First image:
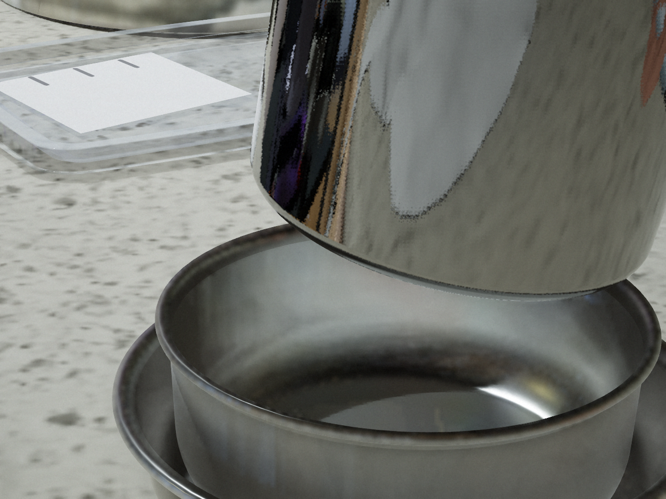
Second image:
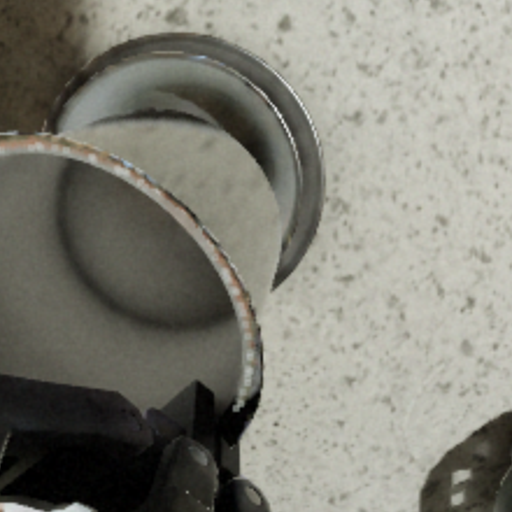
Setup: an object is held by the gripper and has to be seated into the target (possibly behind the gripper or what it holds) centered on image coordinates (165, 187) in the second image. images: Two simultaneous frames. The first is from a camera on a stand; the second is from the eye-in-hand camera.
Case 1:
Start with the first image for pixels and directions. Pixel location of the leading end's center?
[448, 201]

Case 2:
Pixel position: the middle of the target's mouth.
[406, 307]

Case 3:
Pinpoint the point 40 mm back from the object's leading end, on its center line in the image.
[491, 30]

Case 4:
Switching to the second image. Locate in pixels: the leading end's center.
[162, 225]

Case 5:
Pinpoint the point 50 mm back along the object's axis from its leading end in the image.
[104, 285]

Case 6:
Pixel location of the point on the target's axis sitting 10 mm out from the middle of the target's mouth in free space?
[159, 192]

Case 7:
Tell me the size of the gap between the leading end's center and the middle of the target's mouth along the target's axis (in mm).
22.9 mm

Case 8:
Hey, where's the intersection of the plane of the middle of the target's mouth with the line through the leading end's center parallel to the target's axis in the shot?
[174, 212]

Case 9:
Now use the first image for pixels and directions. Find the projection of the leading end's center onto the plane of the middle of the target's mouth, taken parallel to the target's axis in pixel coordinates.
[442, 294]

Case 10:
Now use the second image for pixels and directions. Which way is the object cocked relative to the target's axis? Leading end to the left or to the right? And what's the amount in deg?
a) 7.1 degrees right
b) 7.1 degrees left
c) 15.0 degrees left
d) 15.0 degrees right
a

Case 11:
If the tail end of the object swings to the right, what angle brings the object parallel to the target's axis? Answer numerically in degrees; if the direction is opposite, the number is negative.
7.1

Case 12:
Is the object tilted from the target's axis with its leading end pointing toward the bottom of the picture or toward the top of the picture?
Up

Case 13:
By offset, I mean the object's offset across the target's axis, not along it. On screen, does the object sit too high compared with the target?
No

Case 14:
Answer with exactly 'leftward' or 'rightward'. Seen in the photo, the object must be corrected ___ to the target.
leftward

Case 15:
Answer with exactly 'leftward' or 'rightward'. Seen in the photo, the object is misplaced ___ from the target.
rightward
